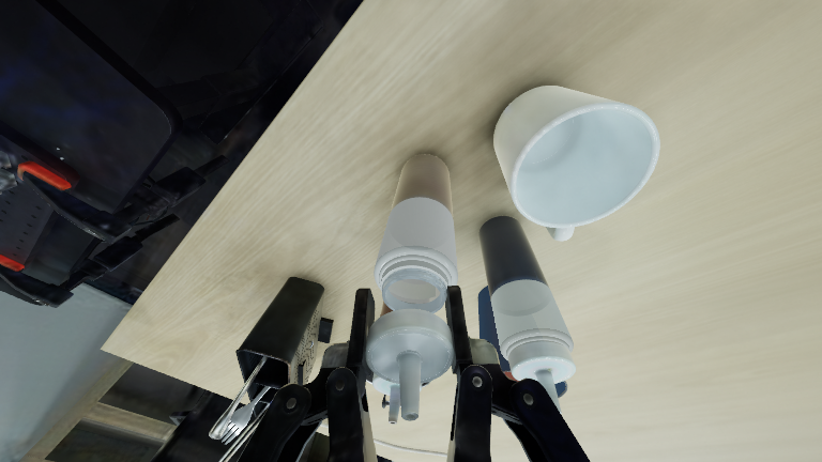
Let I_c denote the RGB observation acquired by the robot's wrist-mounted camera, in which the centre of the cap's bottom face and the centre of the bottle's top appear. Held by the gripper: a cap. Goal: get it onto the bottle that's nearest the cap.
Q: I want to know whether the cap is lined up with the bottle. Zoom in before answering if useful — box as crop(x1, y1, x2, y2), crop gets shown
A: crop(300, 252, 510, 462)
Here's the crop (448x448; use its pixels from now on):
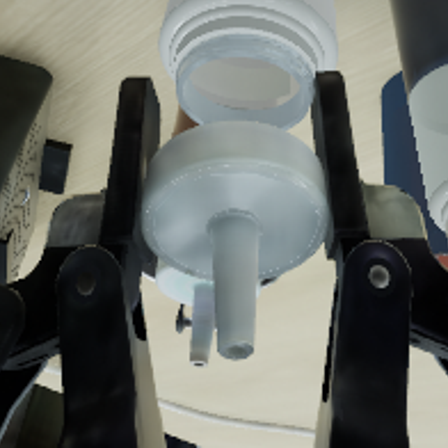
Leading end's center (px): (234, 184)
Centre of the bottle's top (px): (243, 98)
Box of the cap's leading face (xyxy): [145, 119, 323, 240]
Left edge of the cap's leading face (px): (145, 181)
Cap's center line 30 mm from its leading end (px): (235, 329)
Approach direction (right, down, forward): [0.08, -0.61, 0.79]
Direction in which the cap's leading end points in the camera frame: [-0.01, -0.47, 0.88]
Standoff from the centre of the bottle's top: 21 mm
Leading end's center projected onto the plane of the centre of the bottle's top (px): (242, 108)
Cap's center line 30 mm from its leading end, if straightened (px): (220, 341)
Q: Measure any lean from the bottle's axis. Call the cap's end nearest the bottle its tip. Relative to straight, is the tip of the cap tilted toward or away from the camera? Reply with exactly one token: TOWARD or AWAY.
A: AWAY
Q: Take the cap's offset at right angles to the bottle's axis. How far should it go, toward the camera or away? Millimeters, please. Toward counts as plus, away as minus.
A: +4 mm
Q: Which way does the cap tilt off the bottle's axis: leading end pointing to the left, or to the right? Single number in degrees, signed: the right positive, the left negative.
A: -5
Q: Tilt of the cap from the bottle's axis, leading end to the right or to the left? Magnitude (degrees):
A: Left, 5°
